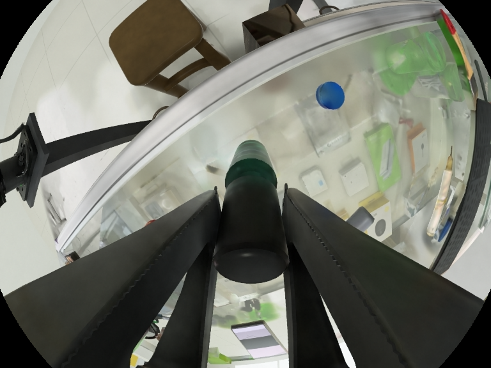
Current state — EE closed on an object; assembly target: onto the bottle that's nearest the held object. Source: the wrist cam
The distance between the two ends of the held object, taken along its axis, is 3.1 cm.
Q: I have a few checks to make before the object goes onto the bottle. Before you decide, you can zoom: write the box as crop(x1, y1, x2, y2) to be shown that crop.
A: crop(120, 80, 340, 300)
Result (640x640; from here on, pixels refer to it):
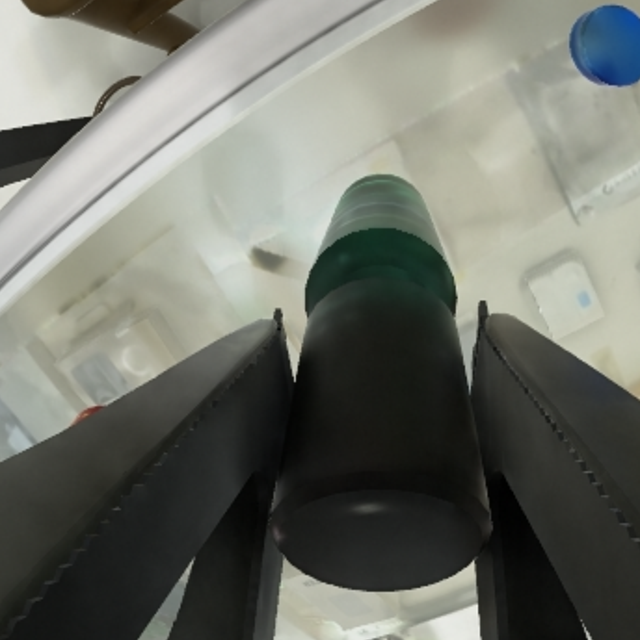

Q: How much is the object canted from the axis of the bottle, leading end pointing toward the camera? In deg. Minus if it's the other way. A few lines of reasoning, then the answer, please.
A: If it were straight, the object would be seen about 26° from end-on
It's seen about 38° from end-on
Its rear end leans 38 - 26 = 12° away from the camera, so its leading end points toward the camera
Answer: 12

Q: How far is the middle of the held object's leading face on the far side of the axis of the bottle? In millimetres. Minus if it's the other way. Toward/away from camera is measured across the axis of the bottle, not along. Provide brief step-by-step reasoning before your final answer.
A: Leading end at [381, 343], bottle at [380, 317]
Gap along the axis ≈ 20.5 mm
Pushed straight on, it lands at [381, 290]
Its miss has a component of 26.6 px toward the camera
Scale that way ≈ 5.38 px/mm
Offset = 26.6 / 5.38 = 4.9 mm
Answer: -4.9
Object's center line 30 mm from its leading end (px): [380, 536]
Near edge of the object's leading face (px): [382, 276]
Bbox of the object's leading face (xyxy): [303, 277, 458, 399]
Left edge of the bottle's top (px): [321, 316]
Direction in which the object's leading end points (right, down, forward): [0.03, -0.55, 0.84]
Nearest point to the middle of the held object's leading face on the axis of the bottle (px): [379, 375]
